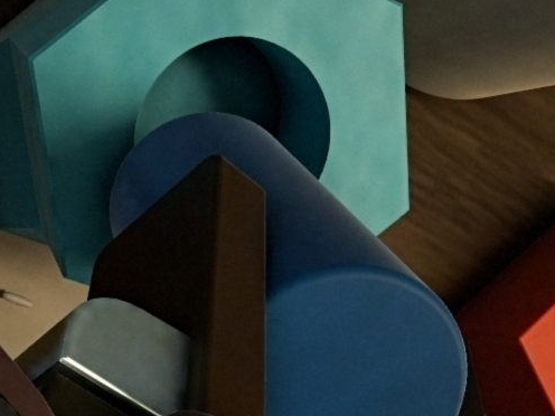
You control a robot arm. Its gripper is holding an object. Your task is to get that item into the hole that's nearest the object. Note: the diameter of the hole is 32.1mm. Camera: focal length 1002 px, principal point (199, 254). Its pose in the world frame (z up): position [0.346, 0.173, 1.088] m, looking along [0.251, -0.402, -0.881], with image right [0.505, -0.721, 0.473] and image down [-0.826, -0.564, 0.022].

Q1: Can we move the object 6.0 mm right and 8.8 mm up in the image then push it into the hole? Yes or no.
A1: No. Swing the object's back end 3° right and 4° up in the image, pivoting on its leading end. Then make that move, and slide it straight in.
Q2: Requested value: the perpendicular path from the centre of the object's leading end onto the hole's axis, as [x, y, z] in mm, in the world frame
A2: [9.9, 1.3, 3.6]
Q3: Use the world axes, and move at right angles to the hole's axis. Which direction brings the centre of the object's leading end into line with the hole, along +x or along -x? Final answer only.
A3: +x
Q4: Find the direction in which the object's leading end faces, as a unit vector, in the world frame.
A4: [0.43, 0.01, -0.90]
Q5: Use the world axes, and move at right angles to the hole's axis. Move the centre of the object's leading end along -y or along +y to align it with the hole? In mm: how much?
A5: 1.3 mm +y
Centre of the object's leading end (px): (203, 203)
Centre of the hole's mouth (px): (234, 140)
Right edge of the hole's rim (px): (330, 135)
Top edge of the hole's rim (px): (235, 36)
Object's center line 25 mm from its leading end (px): (246, 267)
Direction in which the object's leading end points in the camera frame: [-0.22, -0.38, 0.90]
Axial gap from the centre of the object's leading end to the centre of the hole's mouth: 3.5 mm
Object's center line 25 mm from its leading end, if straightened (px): (256, 252)
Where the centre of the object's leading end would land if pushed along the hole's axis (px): (197, 198)
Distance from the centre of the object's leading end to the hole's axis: 10.6 mm
